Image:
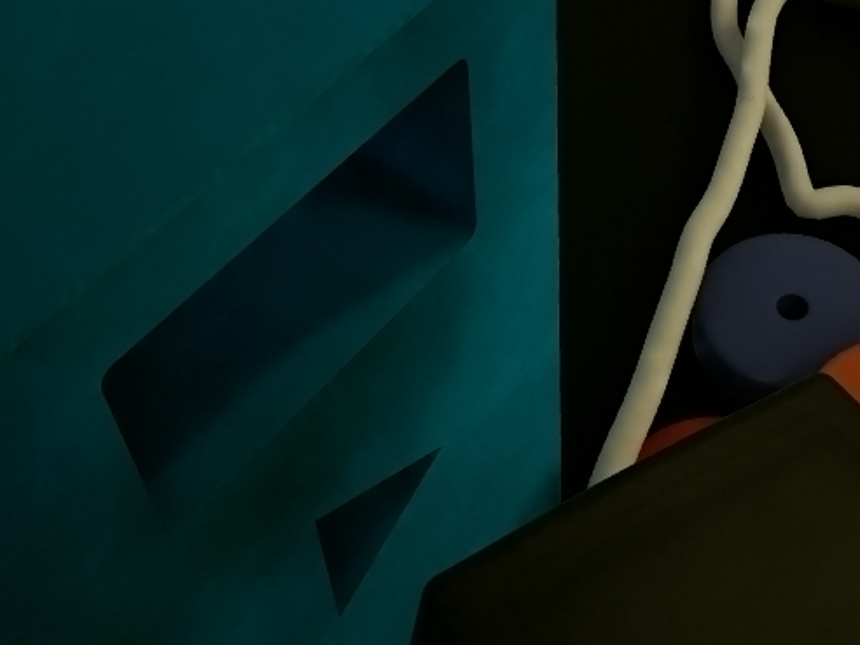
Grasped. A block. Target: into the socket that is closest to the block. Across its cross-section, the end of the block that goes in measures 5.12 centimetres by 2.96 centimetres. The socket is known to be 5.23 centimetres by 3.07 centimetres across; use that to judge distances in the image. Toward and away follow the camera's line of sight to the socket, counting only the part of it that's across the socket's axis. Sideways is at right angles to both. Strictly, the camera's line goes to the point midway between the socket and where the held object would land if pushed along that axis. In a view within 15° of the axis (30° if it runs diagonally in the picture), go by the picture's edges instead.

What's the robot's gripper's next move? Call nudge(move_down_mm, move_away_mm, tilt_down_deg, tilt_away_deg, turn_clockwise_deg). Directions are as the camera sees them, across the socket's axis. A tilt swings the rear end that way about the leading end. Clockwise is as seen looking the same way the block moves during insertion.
nudge(-5.8, -4.5, -17, 7, -13)

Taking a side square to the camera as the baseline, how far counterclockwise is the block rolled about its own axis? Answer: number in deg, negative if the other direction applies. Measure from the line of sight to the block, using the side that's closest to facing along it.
-31

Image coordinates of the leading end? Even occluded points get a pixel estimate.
(606,544)

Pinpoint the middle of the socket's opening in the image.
(319,292)

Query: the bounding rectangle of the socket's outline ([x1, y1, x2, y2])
[97, 52, 479, 543]

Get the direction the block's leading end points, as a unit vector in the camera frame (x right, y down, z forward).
[-0.61, -0.60, 0.51]

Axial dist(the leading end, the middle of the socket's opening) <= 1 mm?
No

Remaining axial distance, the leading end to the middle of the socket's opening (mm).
40 mm
